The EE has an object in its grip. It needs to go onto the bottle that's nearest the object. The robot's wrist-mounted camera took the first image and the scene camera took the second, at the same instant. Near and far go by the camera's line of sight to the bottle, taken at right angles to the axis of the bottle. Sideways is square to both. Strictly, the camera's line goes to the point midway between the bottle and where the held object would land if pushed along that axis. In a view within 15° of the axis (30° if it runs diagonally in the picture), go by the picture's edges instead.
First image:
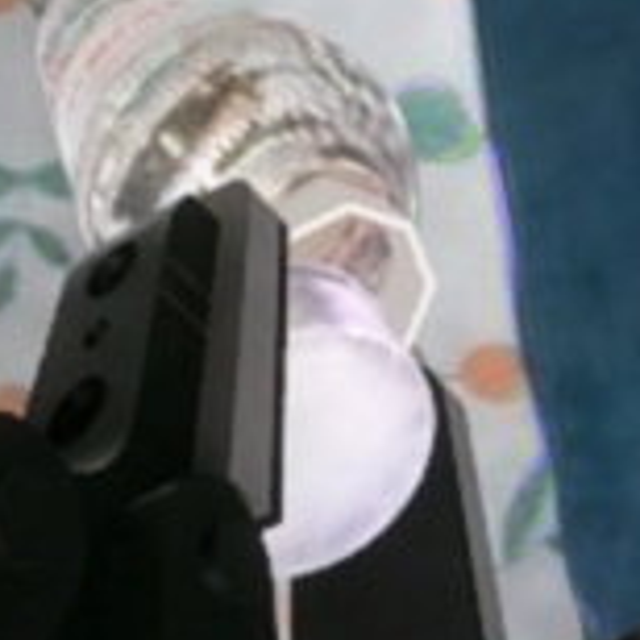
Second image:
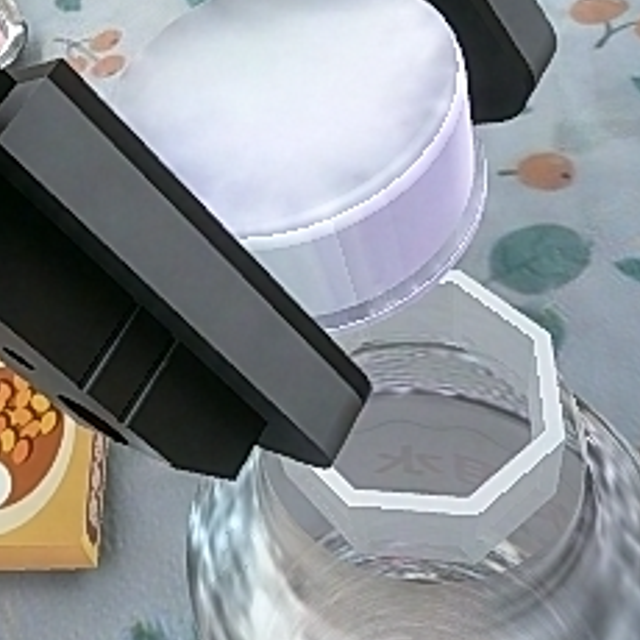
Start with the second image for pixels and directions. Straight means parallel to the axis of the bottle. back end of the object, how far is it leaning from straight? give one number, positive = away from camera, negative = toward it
-3°
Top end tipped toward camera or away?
toward
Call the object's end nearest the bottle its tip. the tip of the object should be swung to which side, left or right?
left
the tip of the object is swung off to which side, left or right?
right
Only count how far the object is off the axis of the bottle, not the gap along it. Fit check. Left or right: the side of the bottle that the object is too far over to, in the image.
Left
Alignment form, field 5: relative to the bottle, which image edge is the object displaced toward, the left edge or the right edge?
Left edge
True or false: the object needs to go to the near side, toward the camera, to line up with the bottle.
True
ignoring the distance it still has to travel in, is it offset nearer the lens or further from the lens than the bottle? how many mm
further from the lens, 13.0 mm
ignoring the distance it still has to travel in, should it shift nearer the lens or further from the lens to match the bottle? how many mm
nearer the lens, 13.0 mm
